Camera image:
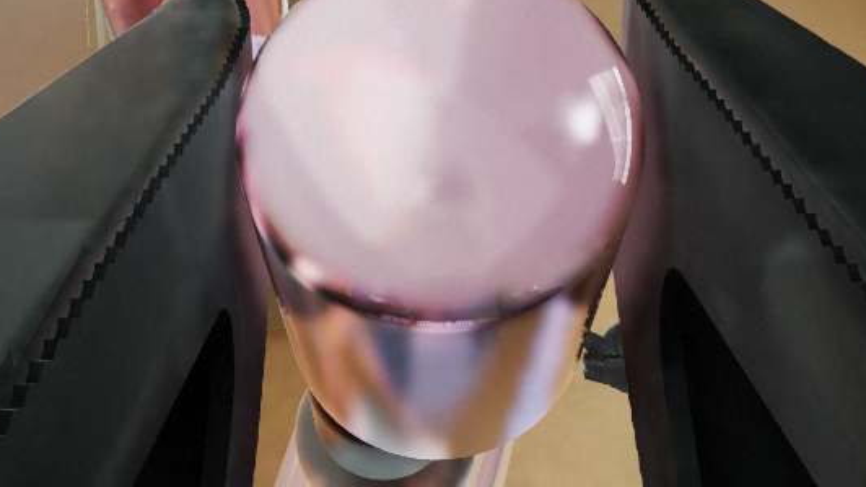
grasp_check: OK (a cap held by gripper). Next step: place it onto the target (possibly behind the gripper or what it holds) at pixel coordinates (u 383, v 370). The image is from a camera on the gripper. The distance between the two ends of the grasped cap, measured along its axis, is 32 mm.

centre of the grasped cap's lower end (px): [439, 312]
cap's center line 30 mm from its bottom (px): [442, 119]
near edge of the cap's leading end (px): [440, 461]
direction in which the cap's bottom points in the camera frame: [-0.07, 0.41, 0.91]
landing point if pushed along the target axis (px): [434, 396]
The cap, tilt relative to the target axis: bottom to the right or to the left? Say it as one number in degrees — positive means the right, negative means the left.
1
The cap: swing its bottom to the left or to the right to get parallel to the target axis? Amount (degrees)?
left, 1°
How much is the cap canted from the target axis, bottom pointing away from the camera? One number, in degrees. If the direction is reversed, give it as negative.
4
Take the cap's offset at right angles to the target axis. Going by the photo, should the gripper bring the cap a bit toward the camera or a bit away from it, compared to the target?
A bit away from the camera, 2.1 mm.
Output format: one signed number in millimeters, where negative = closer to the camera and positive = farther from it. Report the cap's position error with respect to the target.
-2.1
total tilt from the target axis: 4°
